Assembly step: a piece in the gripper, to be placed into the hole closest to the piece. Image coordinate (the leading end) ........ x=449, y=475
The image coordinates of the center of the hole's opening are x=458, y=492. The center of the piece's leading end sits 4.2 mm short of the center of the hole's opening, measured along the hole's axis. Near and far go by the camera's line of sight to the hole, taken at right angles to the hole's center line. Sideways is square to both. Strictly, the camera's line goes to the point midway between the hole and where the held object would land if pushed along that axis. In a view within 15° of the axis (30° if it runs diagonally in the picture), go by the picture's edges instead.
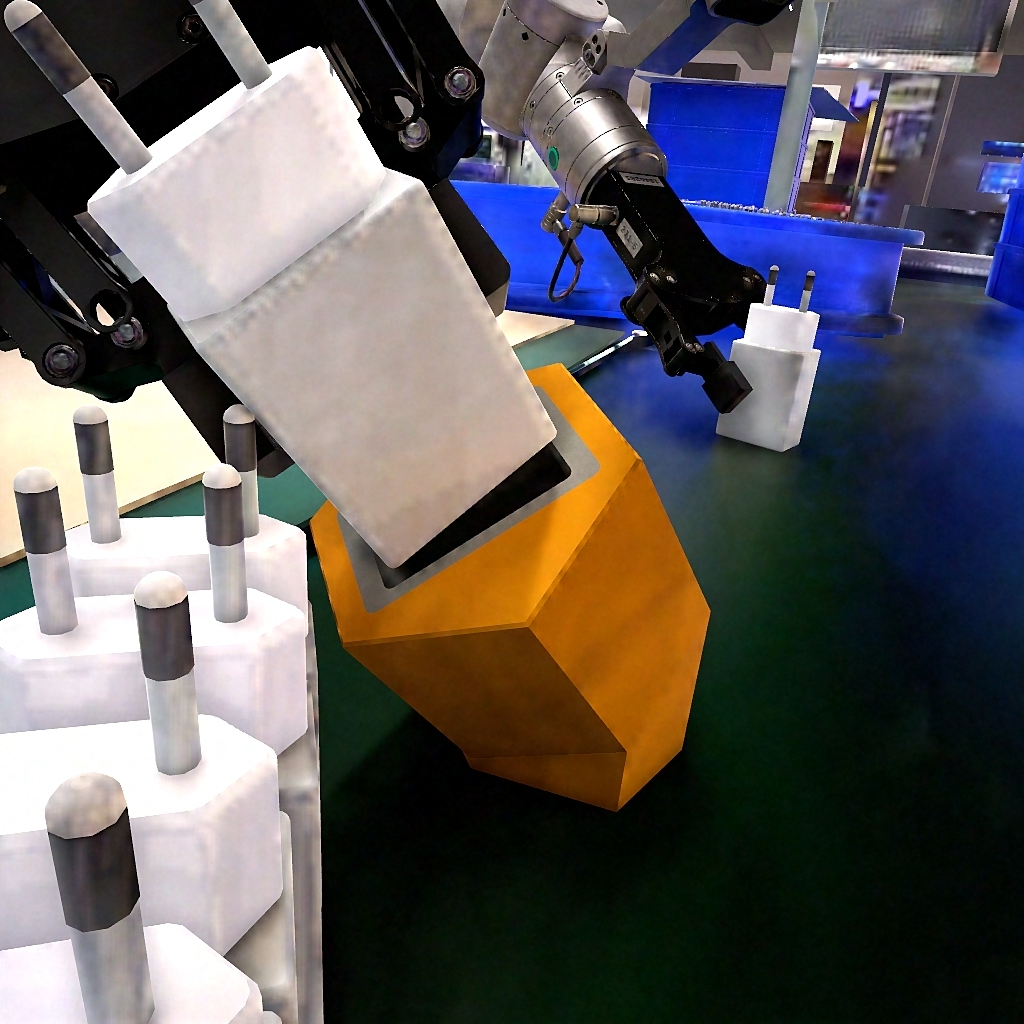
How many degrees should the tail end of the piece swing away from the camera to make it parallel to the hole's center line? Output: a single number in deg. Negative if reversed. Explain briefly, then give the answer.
If it were straight, the piece would be seen about 51° from end-on
It's seen about 53° from end-on
Its tail end leans 53 - 51 = 2° further from the camera, so its leading end points nearer to the camera
=> -2
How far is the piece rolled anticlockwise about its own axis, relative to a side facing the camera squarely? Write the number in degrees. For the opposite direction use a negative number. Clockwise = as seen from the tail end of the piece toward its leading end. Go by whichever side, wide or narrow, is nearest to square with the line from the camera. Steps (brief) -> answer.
Across its leading end, its midline runs from x=368, y=540 to x=527, y=411
Square to the camera, that would run from x=364, y=534 to x=533, y=416
So it's rolled about 7° anticlockwise
=> 7
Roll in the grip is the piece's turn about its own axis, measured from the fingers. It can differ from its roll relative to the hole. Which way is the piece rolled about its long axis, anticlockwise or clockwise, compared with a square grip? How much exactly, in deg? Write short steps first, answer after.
Across its leading end, its midline runs from x=368, y=540 to x=527, y=411
Square in the fingers, that would run from x=365, y=535 to x=532, y=415
So it's rolled about 6° anticlockwise
=> Anticlockwise, 6°
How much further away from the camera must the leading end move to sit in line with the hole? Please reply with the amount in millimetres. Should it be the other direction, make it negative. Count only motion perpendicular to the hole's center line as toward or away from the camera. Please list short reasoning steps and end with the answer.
Leading end at x=449, y=475, hole at x=458, y=492
Gap along the axis ≈ 4.2 mm
Pushed straight in, it lands at x=460, y=489
Its miss has a component of 1.6 px further from the camera
Scale that way ≈ 3.58 px/mm
Offset = 1.6 / 3.58 = 0.4 mm
=> -0.4
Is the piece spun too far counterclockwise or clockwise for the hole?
Counterclockwise
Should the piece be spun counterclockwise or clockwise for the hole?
Clockwise
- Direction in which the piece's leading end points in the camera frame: [0.41, 0.62, 0.67]
